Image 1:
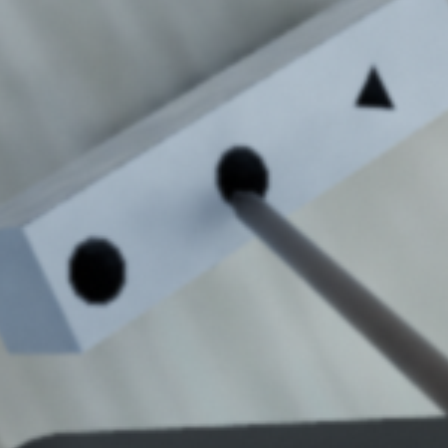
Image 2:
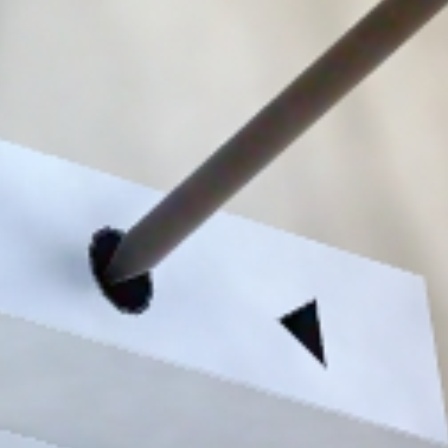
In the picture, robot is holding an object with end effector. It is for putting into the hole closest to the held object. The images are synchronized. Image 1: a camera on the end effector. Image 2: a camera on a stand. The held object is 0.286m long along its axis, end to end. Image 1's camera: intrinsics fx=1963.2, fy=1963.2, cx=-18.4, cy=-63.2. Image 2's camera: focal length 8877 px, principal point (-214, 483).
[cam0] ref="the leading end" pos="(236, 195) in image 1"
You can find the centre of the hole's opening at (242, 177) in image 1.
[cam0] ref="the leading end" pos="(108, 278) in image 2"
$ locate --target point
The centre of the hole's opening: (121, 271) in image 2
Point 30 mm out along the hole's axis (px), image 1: (359, 161)
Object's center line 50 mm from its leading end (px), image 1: (320, 271)
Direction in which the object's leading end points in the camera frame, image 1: [-0.10, -0.07, 0.99]
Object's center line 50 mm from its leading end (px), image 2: (286, 118)
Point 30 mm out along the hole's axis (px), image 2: (325, 174)
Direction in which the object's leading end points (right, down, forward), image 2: [-0.34, 0.32, 0.88]
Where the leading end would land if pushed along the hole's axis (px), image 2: (105, 280)
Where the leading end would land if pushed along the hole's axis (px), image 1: (234, 196)

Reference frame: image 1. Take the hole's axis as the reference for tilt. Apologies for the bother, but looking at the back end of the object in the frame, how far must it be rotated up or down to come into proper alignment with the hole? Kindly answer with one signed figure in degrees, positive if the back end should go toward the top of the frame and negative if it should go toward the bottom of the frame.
+13°

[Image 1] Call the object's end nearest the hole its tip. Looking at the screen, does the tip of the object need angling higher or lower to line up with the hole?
Lower

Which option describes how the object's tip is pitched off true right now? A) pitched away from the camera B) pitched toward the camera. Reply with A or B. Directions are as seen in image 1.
A

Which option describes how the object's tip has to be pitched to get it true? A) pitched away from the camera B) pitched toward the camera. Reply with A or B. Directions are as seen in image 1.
B

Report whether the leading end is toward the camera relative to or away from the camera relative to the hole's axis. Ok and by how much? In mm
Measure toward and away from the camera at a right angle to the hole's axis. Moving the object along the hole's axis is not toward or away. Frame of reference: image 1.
Toward, 2 mm

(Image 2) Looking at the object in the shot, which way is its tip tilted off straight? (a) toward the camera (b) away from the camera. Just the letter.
b

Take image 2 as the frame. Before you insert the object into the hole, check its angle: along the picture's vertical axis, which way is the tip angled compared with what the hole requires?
Down

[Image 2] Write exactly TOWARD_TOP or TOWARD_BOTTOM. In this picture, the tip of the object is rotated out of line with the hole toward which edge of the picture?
TOWARD_BOTTOM
